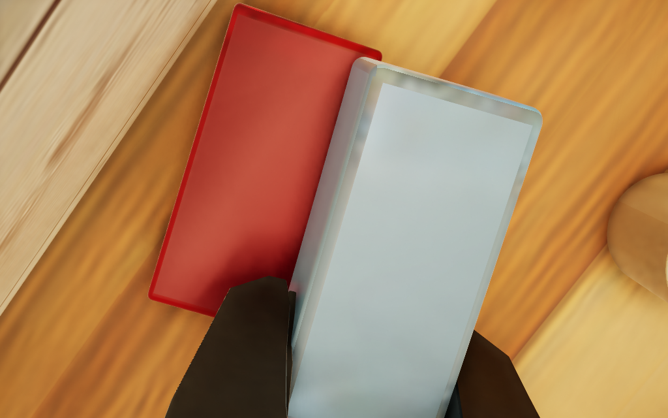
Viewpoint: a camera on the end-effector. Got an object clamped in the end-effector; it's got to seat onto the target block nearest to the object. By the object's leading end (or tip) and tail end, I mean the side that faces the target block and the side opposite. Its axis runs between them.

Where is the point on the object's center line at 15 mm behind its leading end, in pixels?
(392, 249)
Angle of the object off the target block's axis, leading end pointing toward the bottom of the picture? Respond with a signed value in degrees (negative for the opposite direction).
-0.5
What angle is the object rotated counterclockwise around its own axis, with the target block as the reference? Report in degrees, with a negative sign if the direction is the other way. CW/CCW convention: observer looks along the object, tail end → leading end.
2.6
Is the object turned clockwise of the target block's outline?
No.
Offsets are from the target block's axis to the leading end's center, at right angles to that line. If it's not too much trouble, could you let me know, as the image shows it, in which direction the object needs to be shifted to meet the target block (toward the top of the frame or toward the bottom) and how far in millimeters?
Toward the top of the frame, 8.9 mm
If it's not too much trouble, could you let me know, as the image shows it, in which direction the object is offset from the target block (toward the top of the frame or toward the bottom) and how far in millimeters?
Toward the bottom of the frame, 8.9 mm
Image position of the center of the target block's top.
(262, 180)
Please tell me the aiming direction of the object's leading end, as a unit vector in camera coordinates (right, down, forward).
[-0.09, -0.22, 0.97]
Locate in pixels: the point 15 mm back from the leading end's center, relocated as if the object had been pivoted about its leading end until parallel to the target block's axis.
(392, 248)
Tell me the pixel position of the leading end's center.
(380, 228)
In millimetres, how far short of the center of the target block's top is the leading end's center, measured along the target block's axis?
Can't tell exactly from nearly end-on: about 0 to 15 mm. A side view would settle it.
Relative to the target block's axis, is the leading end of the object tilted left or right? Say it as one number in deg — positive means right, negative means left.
-0.3
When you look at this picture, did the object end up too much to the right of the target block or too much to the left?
right
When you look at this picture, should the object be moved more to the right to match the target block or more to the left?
left
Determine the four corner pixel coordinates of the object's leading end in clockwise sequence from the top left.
(354, 54), (497, 96), (404, 384), (269, 353)
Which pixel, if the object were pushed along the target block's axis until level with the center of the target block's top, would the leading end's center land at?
(377, 223)
